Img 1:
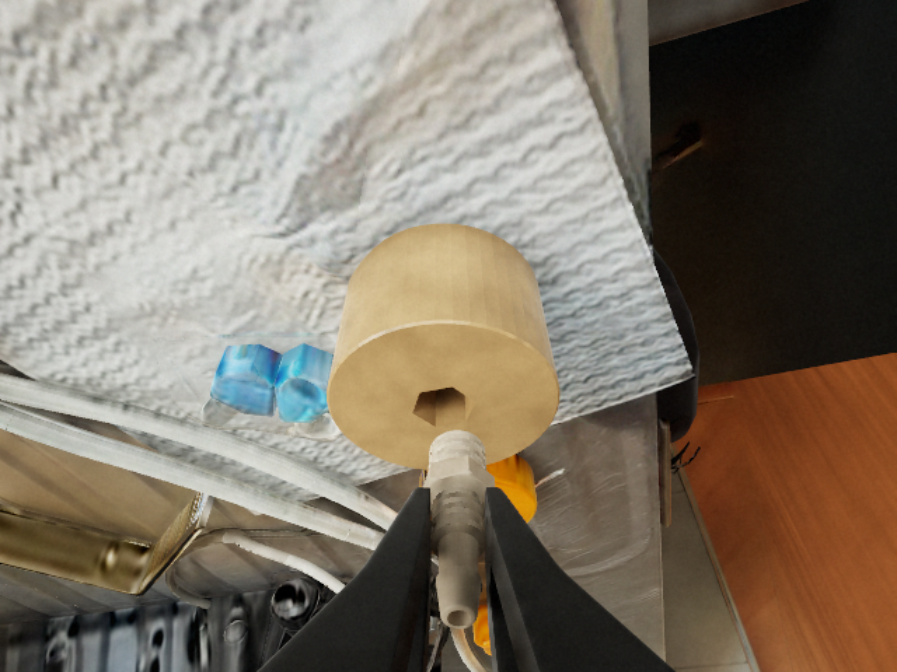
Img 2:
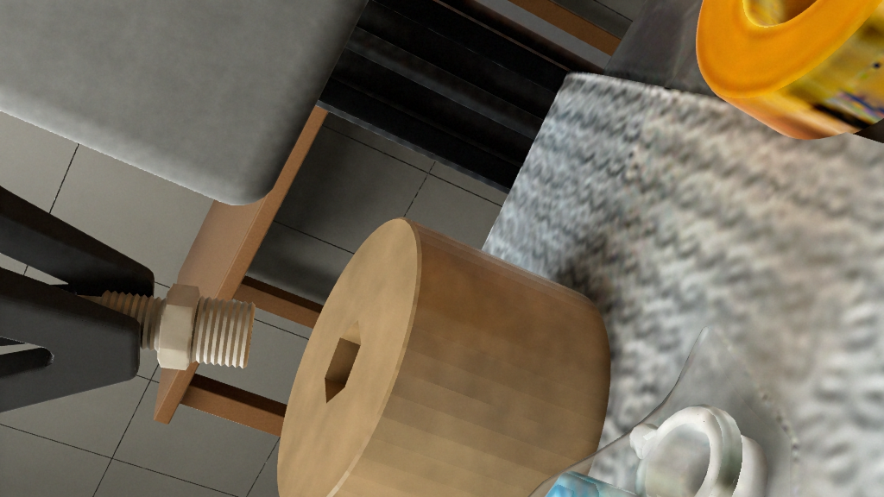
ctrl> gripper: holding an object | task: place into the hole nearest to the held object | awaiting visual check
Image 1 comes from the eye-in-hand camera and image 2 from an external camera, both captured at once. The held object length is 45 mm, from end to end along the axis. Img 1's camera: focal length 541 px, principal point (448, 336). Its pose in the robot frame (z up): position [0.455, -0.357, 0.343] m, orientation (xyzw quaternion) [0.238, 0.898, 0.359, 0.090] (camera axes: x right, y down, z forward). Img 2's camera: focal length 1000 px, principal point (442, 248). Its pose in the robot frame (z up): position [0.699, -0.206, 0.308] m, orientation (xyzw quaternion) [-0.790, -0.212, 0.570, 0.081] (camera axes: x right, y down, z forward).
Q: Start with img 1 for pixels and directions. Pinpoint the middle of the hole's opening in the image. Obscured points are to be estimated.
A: (443, 407)
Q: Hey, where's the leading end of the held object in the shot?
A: (457, 451)
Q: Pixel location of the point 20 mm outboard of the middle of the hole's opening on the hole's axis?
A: (443, 471)
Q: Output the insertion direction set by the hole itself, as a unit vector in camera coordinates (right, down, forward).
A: [-0.01, -0.69, 0.73]
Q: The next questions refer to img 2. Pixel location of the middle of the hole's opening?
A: (342, 361)
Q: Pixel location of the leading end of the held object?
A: (251, 335)
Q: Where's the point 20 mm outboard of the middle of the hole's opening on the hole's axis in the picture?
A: (249, 327)
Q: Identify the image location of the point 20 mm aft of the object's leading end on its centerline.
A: (148, 322)
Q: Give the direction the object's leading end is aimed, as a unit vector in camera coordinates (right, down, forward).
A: [0.98, 0.14, 0.16]
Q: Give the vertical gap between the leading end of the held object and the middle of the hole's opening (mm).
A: 17.8 mm
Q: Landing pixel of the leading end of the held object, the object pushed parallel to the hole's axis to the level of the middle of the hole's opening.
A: (331, 365)
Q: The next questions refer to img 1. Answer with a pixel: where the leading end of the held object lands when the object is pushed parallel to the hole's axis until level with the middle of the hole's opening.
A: (455, 394)
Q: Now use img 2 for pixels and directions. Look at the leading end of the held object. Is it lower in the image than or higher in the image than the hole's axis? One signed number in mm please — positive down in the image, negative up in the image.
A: +1.4
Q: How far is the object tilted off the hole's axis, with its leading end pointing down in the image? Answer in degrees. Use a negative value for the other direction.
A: -13
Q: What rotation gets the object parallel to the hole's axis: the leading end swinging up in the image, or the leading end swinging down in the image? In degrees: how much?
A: Down, 13°
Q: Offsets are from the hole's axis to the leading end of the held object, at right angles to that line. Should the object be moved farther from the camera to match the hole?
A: No
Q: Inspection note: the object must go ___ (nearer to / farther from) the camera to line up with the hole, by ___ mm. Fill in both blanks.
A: Nearer to, 6.1 mm
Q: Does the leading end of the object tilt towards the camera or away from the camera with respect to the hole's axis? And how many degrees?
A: Towards, 12°
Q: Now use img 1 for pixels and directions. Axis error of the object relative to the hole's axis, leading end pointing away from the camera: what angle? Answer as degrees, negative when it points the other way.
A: +18
